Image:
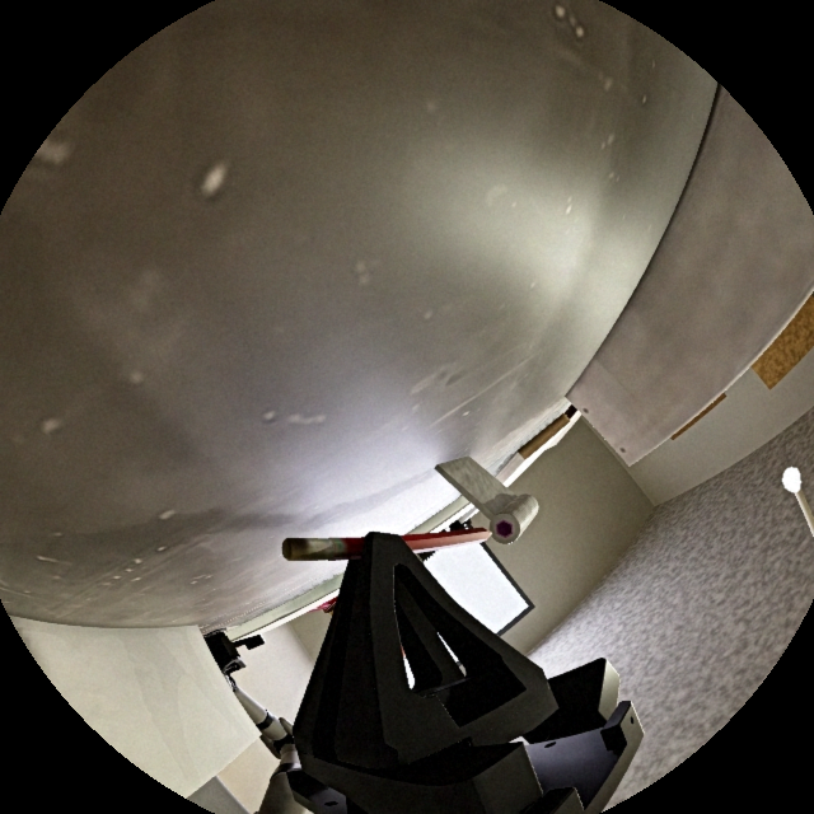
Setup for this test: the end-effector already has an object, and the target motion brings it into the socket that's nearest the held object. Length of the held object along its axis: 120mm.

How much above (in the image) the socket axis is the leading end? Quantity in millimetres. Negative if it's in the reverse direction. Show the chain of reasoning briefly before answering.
Leading end at (491,532), socket at (504,528)
Gap along the axis ≈ 19.8 mm
Pushed straight in, it lands at (503,522)
Its miss has a component of 6.2 px up in the image
Scale that way ≈ 1.47 px/mm
Offset = 6.2 / 1.47 = 4.2 mm
Final answer: 4.2
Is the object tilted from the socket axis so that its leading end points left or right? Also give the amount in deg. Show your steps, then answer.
Leading end at (491,532)
50 mm back along its center line: (434,541)
If it were straight, that would be at (450,569)
The difference has a component of 19.6 px left
At about 2.02 px/mm, that's 19.6 / 2.02 = 9.7 mm
Its back end leans asin(9.7 / 50) = 11° that way, so its leading end points right
Final answer: 11 degrees right
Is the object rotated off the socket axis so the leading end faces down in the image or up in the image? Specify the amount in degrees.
12 degrees down
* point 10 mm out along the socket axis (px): (499,534)
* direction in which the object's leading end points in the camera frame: [0.72, 0.23, 0.65]
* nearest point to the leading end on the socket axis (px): (493,539)
